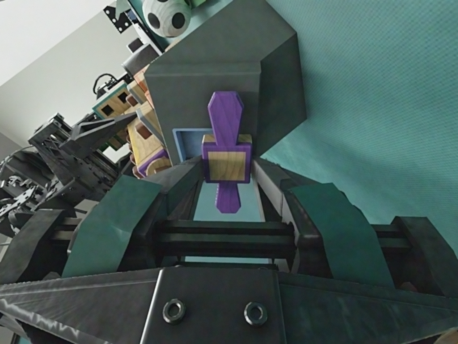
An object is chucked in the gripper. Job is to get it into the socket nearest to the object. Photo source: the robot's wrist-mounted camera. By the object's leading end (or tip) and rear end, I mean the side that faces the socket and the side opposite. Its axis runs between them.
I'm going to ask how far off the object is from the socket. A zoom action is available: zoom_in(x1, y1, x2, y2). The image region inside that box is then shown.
zoom_in(130, 80, 330, 280)
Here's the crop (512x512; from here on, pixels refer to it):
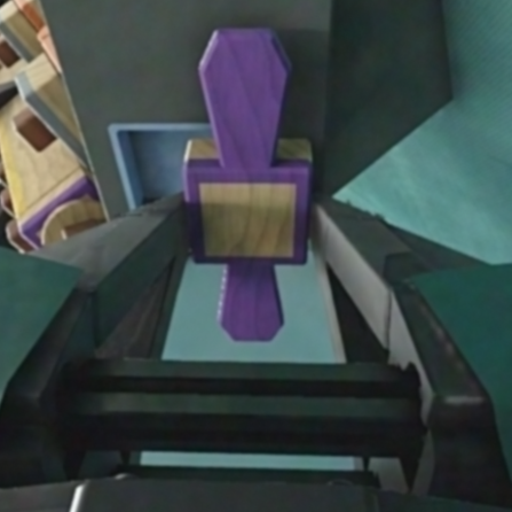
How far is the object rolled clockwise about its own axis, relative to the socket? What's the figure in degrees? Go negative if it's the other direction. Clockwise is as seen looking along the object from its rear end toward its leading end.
1.4
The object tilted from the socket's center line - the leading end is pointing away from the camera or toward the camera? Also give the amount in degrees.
8.3 deg away
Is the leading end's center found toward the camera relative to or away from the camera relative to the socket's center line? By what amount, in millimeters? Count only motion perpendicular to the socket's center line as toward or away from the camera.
4.0 mm toward
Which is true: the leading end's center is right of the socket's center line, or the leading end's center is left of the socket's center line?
Right
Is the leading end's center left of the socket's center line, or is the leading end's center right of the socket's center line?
Right
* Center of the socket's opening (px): (186, 177)
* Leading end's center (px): (250, 186)
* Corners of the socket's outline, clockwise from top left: (114, 129), (243, 128), (249, 220), (138, 219)
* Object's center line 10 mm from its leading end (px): (249, 208)
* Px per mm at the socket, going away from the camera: 2.6
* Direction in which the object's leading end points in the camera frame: [0.03, -0.63, 0.77]
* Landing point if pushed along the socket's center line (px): (251, 176)
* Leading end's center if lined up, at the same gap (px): (184, 188)
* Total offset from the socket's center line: 18.4 mm
